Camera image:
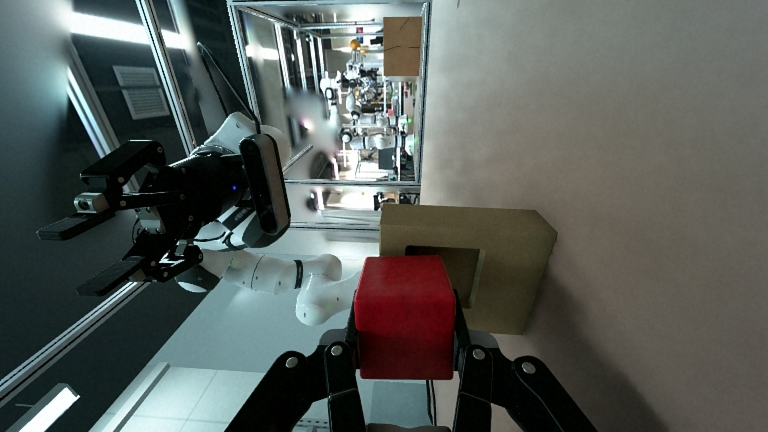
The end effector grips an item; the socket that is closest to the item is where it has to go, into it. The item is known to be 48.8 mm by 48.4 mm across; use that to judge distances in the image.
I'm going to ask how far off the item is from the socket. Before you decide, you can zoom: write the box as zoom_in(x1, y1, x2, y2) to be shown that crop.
zoom_in(270, 150, 520, 400)
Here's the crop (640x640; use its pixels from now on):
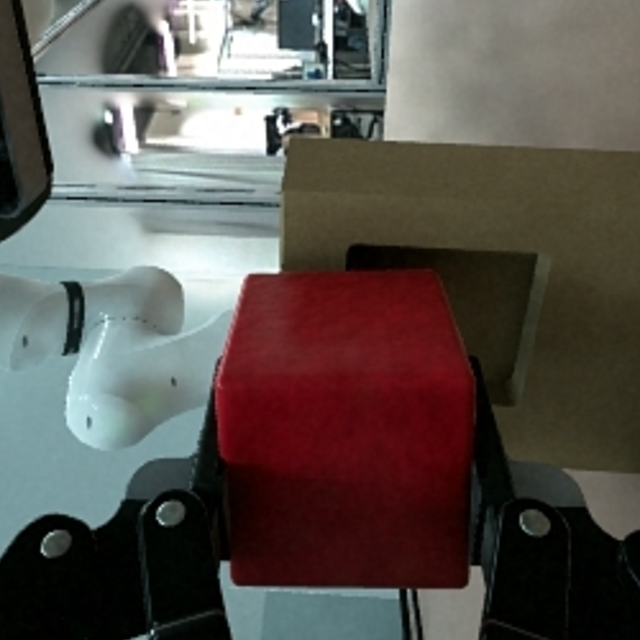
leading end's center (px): (342, 355)
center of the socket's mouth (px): (437, 329)
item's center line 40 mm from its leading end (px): (345, 458)
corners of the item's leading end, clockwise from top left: (244, 270), (437, 267), (435, 435), (255, 435)
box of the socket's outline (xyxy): [337, 243, 553, 407]
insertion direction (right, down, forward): [0.07, -0.45, 0.89]
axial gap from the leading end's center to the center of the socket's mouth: 10 mm
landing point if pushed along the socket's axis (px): (342, 330)
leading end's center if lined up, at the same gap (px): (442, 354)

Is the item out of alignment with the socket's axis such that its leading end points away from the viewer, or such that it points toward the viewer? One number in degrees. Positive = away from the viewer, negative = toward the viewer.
10.7

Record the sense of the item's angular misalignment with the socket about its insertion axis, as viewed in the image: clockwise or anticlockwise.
anticlockwise

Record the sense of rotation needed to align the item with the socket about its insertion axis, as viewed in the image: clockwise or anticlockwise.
clockwise

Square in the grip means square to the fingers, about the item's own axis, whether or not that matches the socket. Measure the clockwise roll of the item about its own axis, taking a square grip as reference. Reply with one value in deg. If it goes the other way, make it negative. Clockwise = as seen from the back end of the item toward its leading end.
-1.2

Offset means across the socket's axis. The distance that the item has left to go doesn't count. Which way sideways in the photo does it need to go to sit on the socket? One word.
right

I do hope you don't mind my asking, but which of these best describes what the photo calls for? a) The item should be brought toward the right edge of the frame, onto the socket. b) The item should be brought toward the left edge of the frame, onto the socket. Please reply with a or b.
a
